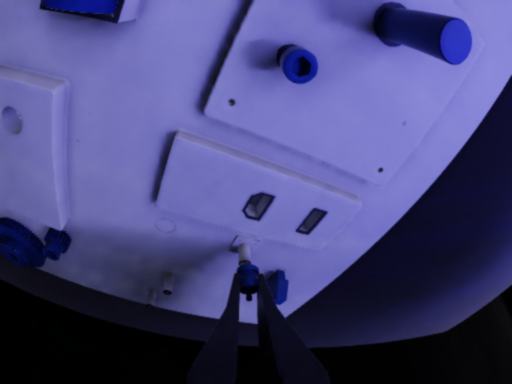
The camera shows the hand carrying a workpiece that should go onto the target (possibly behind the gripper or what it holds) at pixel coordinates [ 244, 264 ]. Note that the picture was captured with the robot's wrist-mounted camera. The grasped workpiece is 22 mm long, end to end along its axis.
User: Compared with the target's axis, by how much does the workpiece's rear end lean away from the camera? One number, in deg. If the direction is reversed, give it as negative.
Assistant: -0.3
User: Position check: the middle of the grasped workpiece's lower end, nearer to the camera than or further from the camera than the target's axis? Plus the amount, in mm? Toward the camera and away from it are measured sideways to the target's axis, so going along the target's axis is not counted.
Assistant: Nearer, 3.7 mm
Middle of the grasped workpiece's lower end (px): [247, 269]
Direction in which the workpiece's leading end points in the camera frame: [-0.05, -0.64, 0.77]
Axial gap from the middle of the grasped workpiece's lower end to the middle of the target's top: 7.2 mm
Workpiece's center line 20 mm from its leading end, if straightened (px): [249, 297]
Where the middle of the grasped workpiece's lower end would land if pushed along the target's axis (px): [247, 260]
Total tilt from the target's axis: 0.9 deg
